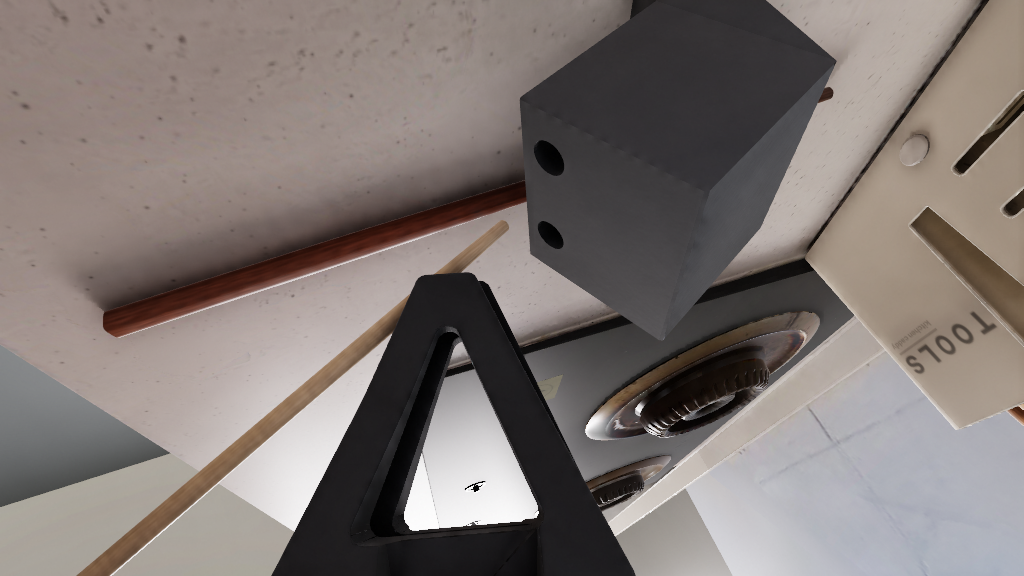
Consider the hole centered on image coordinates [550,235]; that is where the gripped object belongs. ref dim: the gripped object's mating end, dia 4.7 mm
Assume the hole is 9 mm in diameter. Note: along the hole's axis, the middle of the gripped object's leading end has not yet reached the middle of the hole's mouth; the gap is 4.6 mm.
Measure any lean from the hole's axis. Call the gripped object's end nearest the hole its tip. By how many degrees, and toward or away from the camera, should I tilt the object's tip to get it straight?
8 degrees, away from the camera.
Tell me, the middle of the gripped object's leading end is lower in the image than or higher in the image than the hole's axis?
Higher
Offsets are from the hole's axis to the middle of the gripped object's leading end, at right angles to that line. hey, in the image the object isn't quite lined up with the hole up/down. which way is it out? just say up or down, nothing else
up
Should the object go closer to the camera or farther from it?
Closer
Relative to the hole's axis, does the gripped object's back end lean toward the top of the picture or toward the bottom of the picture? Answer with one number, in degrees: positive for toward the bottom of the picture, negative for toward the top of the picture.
0
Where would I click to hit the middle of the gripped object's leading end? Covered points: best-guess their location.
[506, 223]
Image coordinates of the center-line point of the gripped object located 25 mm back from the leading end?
[436, 283]
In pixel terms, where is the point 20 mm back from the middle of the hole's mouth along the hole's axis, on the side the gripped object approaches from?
[497, 281]
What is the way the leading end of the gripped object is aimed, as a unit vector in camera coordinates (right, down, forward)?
[0.72, -0.65, 0.25]
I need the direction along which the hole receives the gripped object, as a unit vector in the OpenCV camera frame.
[0.68, -0.62, 0.39]
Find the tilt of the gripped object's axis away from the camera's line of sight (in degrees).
71
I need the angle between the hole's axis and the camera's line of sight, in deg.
60
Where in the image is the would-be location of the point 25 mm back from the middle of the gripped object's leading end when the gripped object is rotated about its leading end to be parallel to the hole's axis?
[437, 280]
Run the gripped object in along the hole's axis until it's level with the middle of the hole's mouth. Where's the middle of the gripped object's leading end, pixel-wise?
[517, 214]
